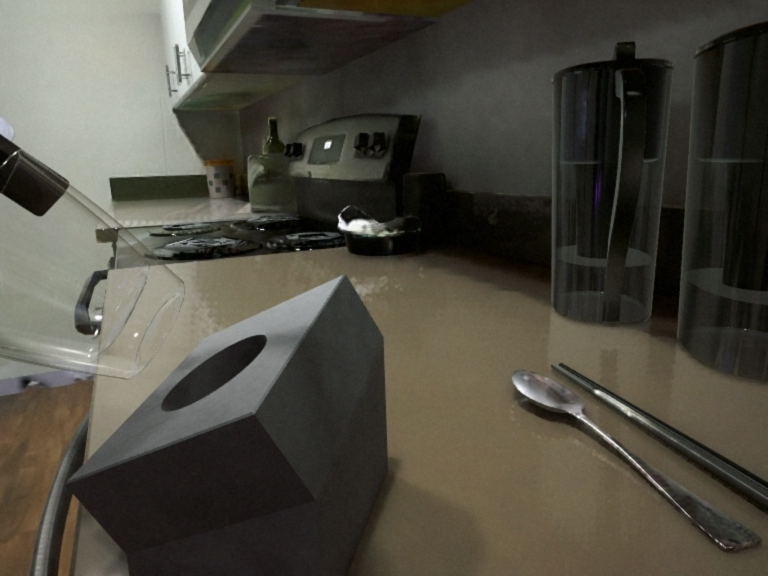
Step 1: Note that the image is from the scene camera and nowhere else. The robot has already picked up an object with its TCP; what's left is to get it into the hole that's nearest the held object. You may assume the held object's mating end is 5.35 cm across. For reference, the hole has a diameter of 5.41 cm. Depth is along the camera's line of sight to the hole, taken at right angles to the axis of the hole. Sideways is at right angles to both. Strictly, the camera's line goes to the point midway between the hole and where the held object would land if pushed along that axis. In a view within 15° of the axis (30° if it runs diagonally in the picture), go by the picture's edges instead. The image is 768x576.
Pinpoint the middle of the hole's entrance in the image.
(214, 370)

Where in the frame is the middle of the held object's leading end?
(158, 330)

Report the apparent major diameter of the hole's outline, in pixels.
127 px

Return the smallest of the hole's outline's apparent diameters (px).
30 px

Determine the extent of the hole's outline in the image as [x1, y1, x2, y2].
[161, 334, 266, 411]

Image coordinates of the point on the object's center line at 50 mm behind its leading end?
(37, 272)

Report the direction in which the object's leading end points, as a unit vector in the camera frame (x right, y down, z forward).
[0.73, 0.48, 0.49]

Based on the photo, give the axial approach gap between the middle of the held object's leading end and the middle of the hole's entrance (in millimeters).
29.5 mm

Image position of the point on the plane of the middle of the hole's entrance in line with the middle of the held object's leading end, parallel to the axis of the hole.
(198, 384)

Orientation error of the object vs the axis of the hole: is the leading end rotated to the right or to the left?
right

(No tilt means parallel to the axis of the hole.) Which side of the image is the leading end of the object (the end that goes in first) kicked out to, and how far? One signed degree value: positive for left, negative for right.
-27°

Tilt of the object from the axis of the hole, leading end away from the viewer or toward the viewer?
away

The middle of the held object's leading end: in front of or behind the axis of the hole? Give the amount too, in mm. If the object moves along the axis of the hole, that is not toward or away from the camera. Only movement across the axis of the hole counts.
in front, 3.1 mm

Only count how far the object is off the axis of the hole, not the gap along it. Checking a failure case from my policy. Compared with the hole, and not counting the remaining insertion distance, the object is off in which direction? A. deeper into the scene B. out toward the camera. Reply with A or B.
B
